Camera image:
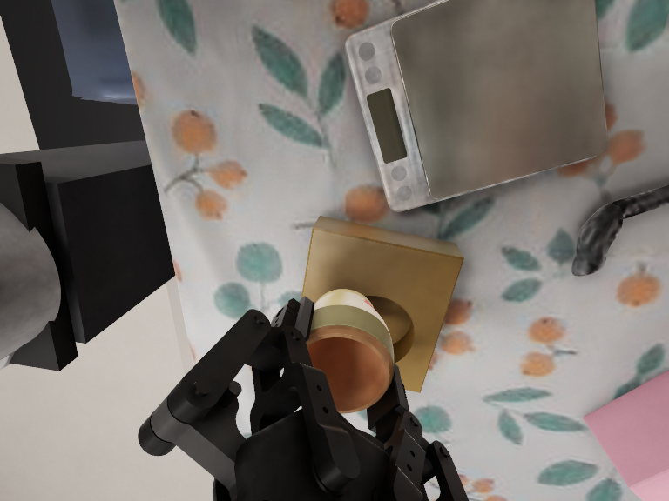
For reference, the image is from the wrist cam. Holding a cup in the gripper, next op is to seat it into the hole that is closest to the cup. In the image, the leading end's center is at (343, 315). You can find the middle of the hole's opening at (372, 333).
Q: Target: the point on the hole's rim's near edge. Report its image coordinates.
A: (377, 296)
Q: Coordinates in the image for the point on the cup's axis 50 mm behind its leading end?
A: (339, 368)
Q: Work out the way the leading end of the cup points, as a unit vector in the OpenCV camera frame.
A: [0.07, -0.38, 0.92]
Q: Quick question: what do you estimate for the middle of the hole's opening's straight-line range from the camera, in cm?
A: 25.3 cm
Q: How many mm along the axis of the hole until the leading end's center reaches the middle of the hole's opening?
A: 5.2 mm
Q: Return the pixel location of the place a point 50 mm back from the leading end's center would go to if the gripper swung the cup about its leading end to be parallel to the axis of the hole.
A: (334, 364)
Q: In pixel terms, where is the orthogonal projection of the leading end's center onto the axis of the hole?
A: (371, 337)
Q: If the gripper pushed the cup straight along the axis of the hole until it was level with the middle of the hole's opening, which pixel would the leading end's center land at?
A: (344, 311)
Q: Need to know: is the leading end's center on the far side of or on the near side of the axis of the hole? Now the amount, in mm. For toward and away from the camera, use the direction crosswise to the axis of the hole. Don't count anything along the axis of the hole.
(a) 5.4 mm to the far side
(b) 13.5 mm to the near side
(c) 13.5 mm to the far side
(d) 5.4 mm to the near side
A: b
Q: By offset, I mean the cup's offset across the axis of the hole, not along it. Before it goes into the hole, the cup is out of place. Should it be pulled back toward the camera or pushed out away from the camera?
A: Pushed out
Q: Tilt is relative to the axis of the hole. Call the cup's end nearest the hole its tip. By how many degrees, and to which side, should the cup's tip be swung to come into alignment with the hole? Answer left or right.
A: 3 degrees, right
